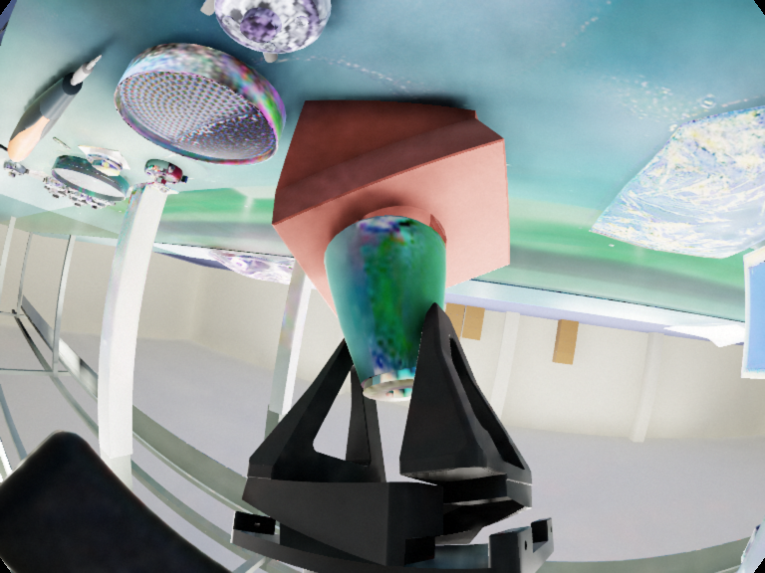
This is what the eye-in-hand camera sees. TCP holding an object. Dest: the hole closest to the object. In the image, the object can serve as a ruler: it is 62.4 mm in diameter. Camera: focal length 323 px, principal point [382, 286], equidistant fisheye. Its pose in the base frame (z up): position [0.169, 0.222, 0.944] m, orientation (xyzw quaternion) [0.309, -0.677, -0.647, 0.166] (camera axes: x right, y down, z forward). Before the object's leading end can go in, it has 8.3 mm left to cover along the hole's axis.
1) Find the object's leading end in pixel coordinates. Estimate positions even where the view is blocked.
[384, 255]

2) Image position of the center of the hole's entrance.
[392, 254]

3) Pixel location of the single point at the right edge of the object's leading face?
[441, 243]

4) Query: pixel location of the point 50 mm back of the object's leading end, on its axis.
[393, 343]

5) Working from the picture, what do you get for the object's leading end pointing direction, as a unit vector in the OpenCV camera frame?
[-0.07, -0.82, 0.57]

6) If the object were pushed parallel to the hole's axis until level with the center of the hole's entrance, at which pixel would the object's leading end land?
[381, 245]

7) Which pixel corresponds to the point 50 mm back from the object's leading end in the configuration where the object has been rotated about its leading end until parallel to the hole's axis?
[410, 332]

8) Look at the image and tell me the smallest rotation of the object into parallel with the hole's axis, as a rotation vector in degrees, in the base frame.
[12, 0, -2]

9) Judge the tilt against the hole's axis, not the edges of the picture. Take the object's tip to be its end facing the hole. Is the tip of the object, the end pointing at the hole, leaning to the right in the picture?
Yes

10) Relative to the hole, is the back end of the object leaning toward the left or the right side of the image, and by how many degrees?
Toward the left side, 10 degrees

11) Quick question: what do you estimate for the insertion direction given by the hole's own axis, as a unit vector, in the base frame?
[-0.12, 0.67, -0.73]

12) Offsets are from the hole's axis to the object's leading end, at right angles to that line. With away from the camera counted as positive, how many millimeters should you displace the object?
9.4 mm

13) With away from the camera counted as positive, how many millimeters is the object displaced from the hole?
-9.4 mm

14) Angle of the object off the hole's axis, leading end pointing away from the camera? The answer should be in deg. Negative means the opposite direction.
-7

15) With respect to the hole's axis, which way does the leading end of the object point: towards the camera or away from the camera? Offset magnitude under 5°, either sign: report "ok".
towards

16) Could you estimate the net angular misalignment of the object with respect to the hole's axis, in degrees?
12°
